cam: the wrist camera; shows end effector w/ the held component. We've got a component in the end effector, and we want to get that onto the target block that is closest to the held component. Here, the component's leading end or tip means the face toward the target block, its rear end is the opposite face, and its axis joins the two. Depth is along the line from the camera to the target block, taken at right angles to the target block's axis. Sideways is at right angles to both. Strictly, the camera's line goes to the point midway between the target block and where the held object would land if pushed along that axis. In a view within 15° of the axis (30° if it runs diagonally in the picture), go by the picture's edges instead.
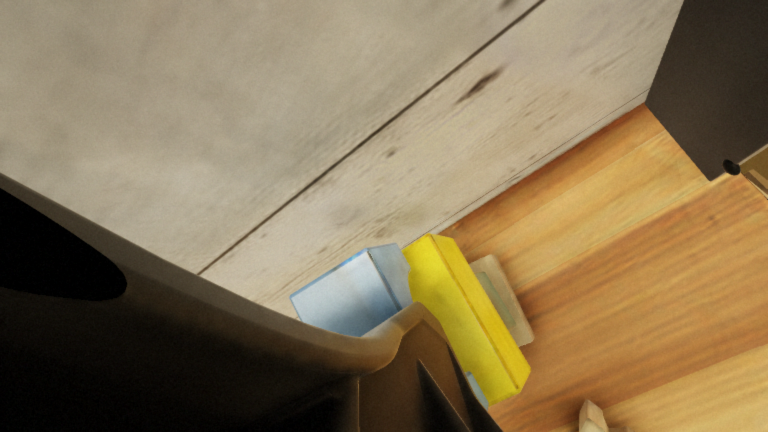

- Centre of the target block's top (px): [436, 325]
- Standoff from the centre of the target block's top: 6.5 mm
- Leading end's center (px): [404, 338]
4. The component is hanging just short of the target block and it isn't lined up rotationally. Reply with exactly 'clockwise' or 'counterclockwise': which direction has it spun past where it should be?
clockwise
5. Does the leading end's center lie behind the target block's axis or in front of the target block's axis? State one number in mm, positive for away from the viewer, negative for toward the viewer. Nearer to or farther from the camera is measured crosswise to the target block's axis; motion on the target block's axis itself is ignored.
10.2
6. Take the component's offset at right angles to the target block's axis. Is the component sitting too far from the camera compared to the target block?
Yes
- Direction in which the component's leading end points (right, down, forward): [0.32, 0.01, 0.95]
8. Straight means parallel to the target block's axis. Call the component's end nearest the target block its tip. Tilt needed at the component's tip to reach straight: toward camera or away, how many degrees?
Toward, 5°
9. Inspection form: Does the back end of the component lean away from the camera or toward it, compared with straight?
The back end leans 5° toward the camera.
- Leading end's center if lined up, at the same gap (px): [430, 327]
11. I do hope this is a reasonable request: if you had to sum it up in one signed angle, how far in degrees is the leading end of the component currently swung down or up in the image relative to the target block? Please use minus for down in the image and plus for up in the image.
+10°
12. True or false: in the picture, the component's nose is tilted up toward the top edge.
True
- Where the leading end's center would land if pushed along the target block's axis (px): [412, 335]
